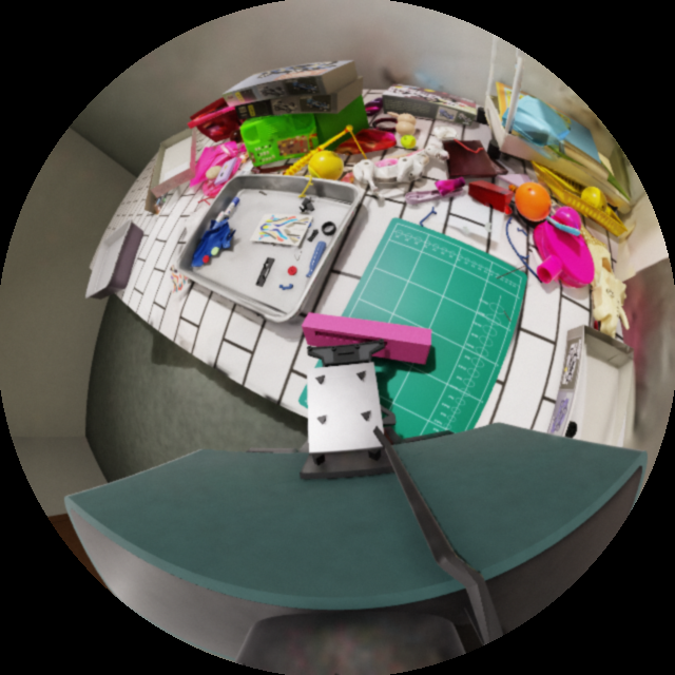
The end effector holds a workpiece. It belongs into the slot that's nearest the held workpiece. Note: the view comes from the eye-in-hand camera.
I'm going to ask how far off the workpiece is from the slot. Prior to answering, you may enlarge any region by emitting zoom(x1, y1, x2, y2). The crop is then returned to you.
zoom(280, 280, 420, 420)
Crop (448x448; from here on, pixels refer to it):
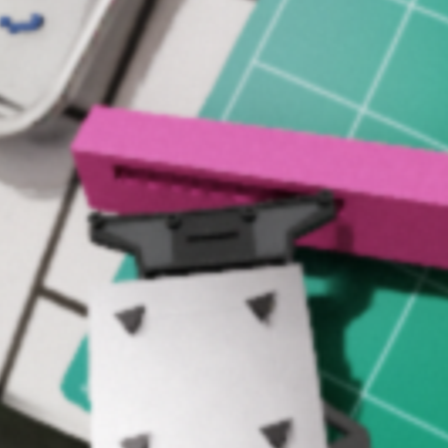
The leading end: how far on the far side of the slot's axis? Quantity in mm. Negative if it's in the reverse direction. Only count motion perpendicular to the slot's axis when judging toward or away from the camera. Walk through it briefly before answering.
Leading end at [210, 205], slot at [224, 189]
Gap along the axis ≈ 15.9 mm
Pushed straight in, it lands at [223, 170]
Its miss has a component of 18.0 px nearer to the camera
Scale that way ≈ 1.9 px/mm
Offset = 18.0 / 1.9 = 9.5 mm
Answer: -9.5
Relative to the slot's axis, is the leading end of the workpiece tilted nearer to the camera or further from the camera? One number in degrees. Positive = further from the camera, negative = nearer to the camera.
+5
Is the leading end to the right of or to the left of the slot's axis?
left
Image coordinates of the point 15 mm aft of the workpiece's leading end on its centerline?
[213, 243]
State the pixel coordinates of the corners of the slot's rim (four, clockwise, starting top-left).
[111, 163], [344, 199], [342, 217], [116, 181]
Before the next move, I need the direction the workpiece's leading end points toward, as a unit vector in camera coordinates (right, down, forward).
[-0.04, -0.74, 0.67]
